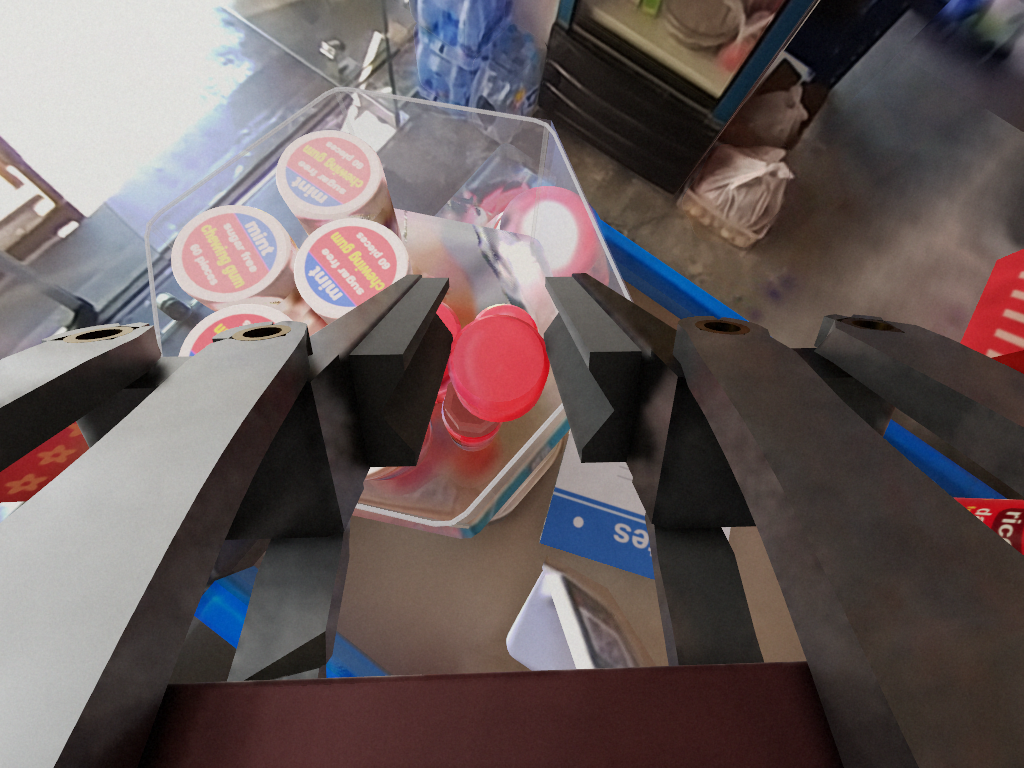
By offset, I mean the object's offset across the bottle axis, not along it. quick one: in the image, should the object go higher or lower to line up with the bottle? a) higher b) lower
b

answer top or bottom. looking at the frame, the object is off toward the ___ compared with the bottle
top

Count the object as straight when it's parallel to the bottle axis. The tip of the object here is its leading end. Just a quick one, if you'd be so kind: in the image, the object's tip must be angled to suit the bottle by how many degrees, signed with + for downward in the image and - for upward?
-2°

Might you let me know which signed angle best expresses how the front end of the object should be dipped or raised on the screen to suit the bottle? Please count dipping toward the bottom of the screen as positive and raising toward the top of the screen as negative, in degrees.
-2°

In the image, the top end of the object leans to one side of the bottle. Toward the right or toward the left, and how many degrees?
Toward the left, 4°

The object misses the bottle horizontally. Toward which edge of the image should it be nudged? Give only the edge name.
left

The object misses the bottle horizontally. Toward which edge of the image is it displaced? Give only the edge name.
right

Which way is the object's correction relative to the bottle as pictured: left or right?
Left
